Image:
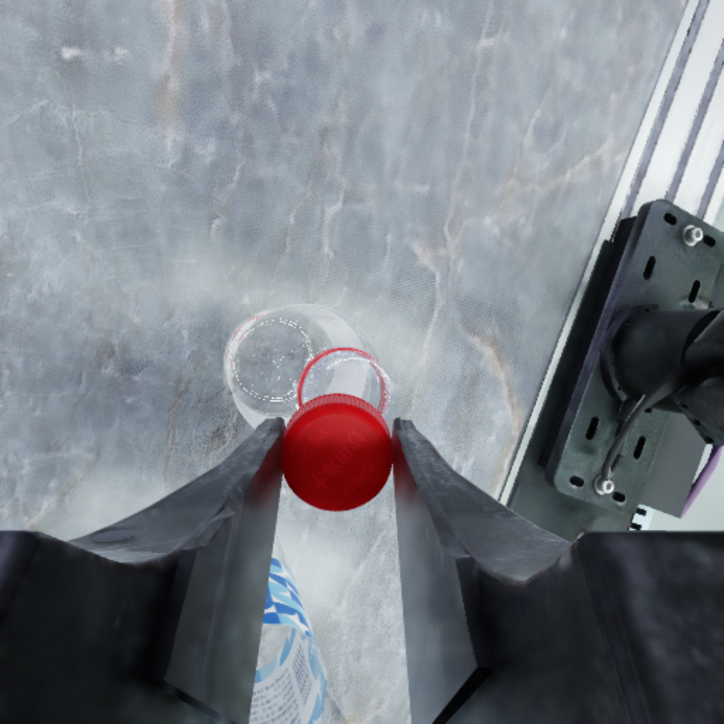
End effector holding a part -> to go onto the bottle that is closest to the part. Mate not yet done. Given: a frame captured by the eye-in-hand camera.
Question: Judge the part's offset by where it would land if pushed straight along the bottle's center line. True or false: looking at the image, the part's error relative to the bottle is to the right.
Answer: False
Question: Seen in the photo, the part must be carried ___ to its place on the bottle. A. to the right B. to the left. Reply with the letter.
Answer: A
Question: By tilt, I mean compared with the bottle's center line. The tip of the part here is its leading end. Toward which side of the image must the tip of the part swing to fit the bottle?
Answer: Left
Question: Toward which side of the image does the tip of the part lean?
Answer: Right
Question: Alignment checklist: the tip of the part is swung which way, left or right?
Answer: right
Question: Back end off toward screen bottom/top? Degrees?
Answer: Toward screen bottom, 4°
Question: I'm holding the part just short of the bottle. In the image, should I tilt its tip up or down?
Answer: Down
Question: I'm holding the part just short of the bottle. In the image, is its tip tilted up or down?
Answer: Up
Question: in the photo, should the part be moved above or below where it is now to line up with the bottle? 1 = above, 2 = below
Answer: 1
